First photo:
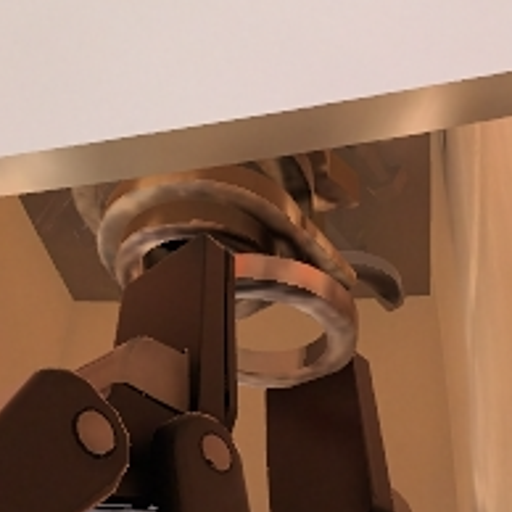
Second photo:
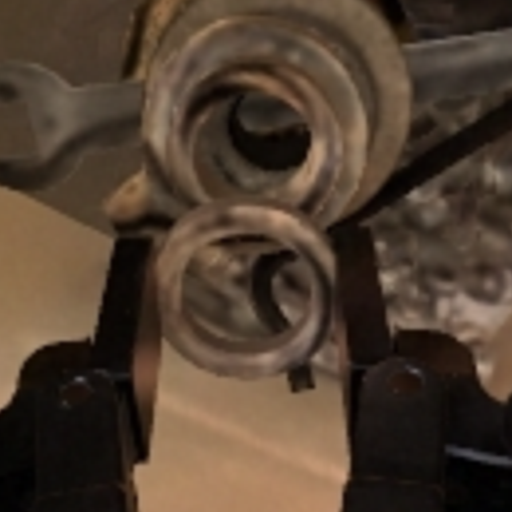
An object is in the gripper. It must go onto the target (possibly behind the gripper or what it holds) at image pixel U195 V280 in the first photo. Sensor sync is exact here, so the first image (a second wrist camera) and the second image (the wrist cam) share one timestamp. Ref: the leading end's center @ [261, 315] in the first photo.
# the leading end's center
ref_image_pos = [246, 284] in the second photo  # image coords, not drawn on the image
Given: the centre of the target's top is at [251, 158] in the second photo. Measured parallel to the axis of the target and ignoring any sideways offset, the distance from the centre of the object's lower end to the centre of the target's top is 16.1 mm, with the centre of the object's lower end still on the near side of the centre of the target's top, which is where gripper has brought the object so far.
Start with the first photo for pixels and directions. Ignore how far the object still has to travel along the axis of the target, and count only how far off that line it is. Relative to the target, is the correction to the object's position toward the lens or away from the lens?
Away from the lens
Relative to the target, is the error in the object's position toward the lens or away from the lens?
Toward the lens
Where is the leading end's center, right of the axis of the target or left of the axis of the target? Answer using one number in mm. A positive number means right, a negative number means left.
+14.0
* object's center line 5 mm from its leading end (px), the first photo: [258, 337]
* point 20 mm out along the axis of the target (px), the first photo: [180, 357]
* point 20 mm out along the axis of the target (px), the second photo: [251, 198]
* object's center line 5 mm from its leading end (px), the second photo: [246, 296]
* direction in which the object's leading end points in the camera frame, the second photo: [0.05, -0.48, 0.88]
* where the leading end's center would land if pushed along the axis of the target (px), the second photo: [247, 247]
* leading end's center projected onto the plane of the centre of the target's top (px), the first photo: [268, 251]
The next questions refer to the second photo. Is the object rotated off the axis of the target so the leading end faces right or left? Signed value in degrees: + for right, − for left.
0
